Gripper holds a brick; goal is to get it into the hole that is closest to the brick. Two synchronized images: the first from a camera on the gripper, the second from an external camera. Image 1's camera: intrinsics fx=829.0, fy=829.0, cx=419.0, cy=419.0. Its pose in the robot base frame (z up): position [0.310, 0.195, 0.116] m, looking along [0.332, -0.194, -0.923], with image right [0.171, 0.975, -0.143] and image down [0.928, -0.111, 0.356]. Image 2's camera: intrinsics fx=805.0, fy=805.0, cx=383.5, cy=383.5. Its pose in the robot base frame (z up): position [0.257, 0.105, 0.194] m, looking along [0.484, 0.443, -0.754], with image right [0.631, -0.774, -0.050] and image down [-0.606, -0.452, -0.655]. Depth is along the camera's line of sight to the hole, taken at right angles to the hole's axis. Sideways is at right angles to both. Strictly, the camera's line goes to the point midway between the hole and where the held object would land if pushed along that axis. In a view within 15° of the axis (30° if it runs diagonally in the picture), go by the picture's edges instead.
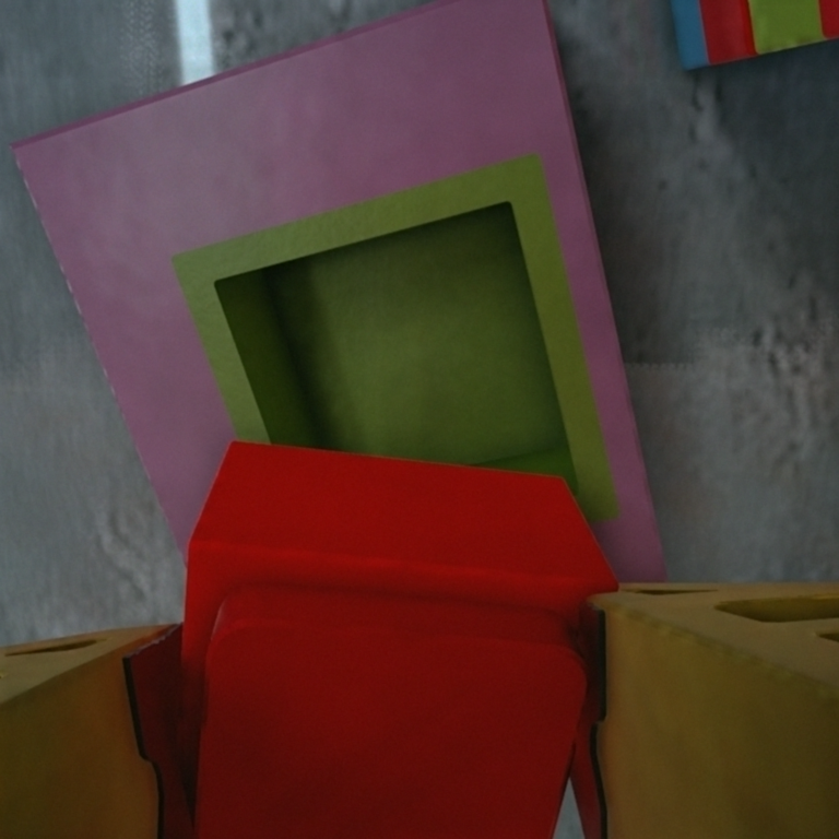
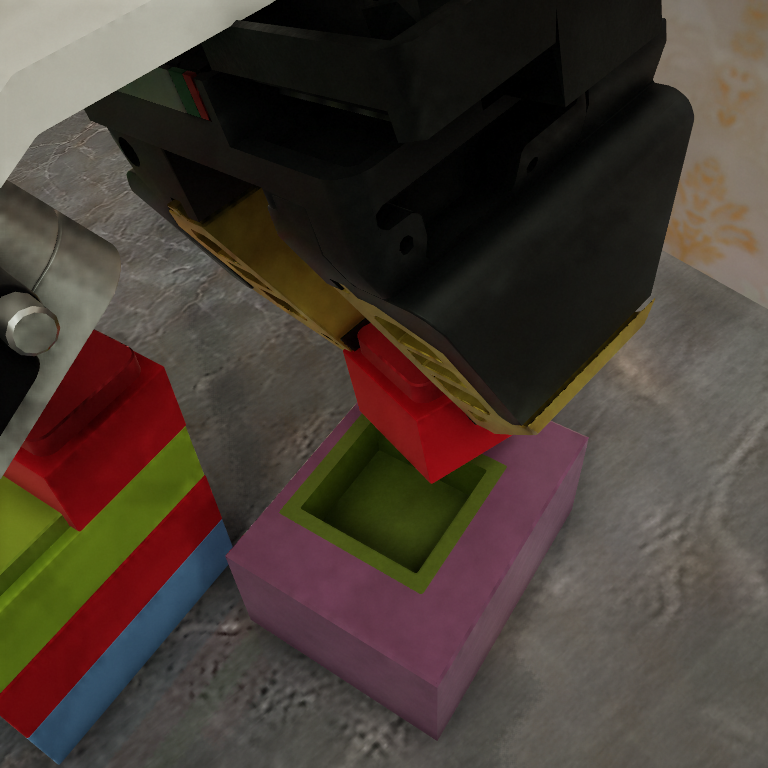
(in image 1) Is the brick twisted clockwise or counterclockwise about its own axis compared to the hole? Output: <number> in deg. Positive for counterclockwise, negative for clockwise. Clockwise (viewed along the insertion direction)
-24.2
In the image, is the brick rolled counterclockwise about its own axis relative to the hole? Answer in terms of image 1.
No
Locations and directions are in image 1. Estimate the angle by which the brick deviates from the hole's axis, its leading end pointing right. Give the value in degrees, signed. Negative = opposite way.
-10.6
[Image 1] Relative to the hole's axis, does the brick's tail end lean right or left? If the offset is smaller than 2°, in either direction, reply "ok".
Right
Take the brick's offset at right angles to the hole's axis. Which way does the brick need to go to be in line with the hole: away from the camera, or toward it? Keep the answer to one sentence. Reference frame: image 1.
It needs to go toward the camera.
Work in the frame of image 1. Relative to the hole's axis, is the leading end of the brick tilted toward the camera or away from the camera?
Away
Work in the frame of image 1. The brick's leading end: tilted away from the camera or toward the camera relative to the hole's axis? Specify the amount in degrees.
Away, 4.6°
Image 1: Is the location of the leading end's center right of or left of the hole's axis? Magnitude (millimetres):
Right, 6 mm
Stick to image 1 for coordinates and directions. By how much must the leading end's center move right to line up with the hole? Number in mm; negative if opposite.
-6
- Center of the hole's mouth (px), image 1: (399, 389)
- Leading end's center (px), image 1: (379, 602)
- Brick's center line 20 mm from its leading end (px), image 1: (382, 747)
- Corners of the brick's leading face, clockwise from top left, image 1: (229, 439), (564, 476), (505, 740), (209, 717)
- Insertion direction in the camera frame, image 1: [0.14, -0.36, 0.92]
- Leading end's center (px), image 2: (449, 412)
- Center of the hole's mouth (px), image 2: (394, 489)
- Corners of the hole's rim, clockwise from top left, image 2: (375, 416), (487, 470), (416, 574), (299, 508)
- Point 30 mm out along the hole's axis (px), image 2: (388, 409)
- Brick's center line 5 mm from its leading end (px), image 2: (446, 397)
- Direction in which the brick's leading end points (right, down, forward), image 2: [0.19, 0.75, 0.64]
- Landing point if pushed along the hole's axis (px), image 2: (448, 447)
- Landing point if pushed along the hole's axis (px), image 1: (401, 536)
